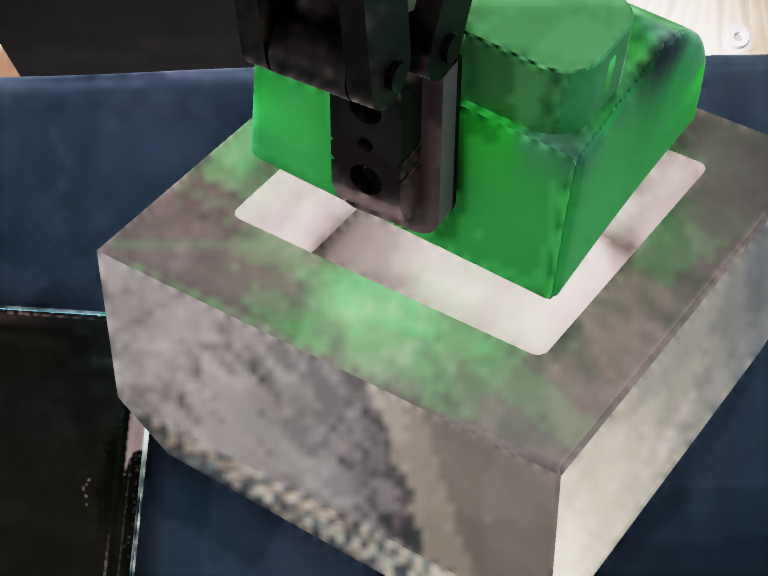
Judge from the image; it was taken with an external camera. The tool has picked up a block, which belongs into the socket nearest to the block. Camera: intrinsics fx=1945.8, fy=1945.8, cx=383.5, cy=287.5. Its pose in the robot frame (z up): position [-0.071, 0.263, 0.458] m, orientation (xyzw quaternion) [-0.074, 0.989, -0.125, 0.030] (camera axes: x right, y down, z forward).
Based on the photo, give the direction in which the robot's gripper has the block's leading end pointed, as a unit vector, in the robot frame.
[0.04, 0.49, -0.87]

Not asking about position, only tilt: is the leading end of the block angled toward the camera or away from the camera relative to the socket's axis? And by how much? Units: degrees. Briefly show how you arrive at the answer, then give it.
If it were straight, the block would be seen about 51° from end-on
It's seen about 48° from end-on
Its rear end leans 51 - 48 = 3° toward the camera, so its leading end points away from the camera
So: Away, 3 deg

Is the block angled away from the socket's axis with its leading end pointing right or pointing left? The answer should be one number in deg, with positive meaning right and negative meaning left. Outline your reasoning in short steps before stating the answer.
Leading end at (475,136)
30 mm back along its center line: (493,17)
If it were straight, that would be at (479,10)
The difference has a component of 14.5 px right
At about 5.38 px/mm, that's 14.5 / 5.38 = 2.7 mm
Its rear end leans asin(2.7 / 30) = 5° that way, so its leading end points left
So: -5

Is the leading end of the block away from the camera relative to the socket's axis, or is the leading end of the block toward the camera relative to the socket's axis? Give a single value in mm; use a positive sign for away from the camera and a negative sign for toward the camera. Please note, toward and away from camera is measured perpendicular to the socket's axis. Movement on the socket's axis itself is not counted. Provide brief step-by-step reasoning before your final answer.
Leading end at (475,136), socket at (471,189)
Gap along the axis ≈ 7.2 mm
Pushed straight in, it lands at (474,164)
Its miss has a component of 25.0 px away from the camera
Scale that way ≈ 3.25 px/mm
Offset = 25.0 / 3.25 = 7.7 mm
So: 7.7

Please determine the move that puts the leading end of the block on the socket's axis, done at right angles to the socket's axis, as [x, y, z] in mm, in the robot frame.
[-0.3, 6.5, 4.1]

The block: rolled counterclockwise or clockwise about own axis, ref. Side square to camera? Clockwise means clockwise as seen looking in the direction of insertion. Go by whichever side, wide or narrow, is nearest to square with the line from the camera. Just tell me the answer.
Clockwise

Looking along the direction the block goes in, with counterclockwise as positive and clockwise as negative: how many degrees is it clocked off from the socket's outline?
3°

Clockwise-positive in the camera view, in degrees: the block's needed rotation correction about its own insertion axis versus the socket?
3°

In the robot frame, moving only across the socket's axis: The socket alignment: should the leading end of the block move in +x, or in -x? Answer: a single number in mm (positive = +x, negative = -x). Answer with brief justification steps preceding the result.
Move right ≈ -0.5 mm, along [-0.99, -0.11, -0.01]
Move away from the camera ≈ -7.7 mm, along [0.10, -0.84, -0.53]
x: -0.5 × -0.99 + -7.7 × 0.1 = -0.3 mm
So: -0.3

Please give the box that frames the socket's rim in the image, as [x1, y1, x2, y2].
[227, 48, 709, 358]

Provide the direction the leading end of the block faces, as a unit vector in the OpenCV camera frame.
[-0.08, 0.68, 0.73]

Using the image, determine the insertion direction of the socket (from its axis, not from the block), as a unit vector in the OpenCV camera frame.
[0.01, 0.73, 0.68]
